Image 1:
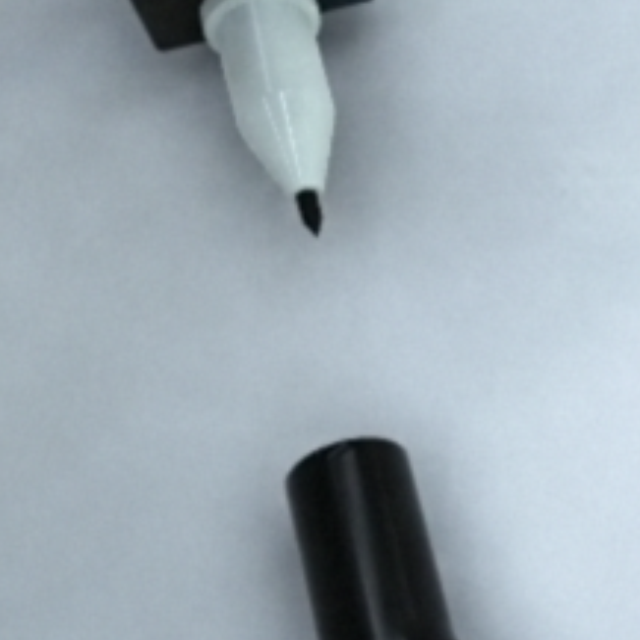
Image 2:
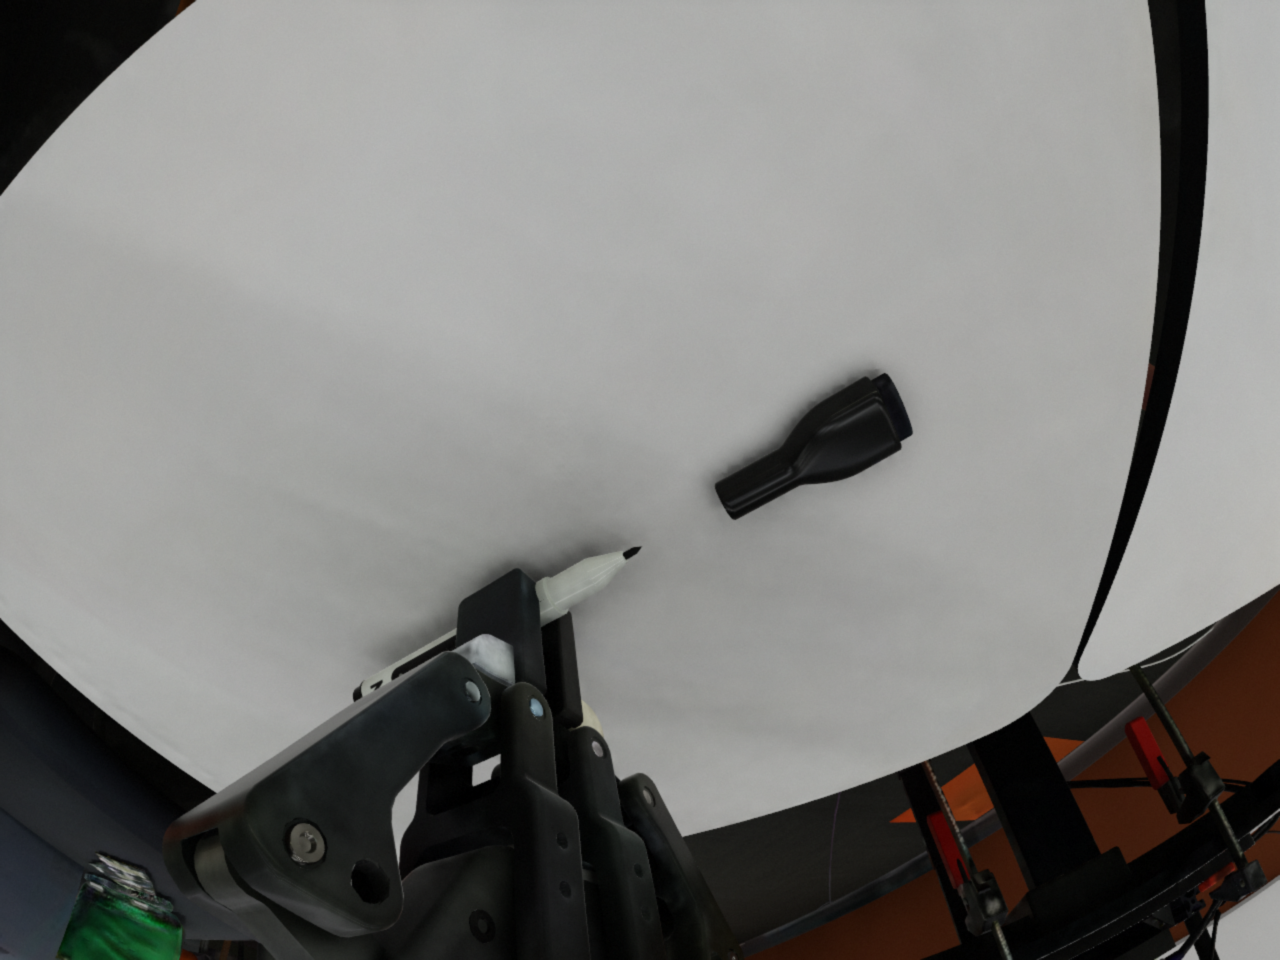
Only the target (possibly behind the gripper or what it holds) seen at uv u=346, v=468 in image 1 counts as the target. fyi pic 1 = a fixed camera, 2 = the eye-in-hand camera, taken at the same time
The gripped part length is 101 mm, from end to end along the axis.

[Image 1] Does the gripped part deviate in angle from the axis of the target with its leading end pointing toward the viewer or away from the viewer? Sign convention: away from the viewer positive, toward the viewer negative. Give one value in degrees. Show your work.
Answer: Leading end at x=317, y=238
20 mm back along its center line: x=274, y=72
If it were straight, that would be at x=277, y=79
The difference has a component of 7.7 px toward the viewer
At about 7.27 px/mm, that's 7.7 / 7.27 = 1.1 mm
Its tail end leans asin(1.1 / 20) = 3° that way, so its leading end points away from the viewer
Final answer: 3

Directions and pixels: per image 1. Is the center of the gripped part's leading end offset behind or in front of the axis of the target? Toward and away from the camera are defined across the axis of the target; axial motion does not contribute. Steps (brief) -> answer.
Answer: Image 1: leading end at x=317, y=238, target at x=346, y=468
Image 2: leading end at x=642, y=546, target at x=724, y=501
Let g be the gap along the axis, d the offset away from image 1's camera, and s the offset to the right in image 1
s ≈ 2.1 mm
In image 1 it looks 20.7 mm out along the axis: 0.87 g - 0.49 d = 20.7
In image 2 it looks 0.1 mm across the axis (down is positive): -0.57 d - 0.82 s = 0.1
Solving: g = 22.0 mm, d = -3.2 mm
Final answer: In front

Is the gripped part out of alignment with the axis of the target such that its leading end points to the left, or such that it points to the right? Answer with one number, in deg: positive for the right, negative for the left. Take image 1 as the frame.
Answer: 0
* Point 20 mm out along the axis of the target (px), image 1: x=301, y=281
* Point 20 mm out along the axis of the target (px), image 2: x=652, y=540
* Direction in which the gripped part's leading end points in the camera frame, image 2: [0.84, -0.51, -0.21]
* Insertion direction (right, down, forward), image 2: [0.84, -0.48, -0.25]
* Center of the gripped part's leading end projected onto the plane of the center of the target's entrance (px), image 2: x=722, y=503
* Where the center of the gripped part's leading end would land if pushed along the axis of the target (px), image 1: x=368, y=443
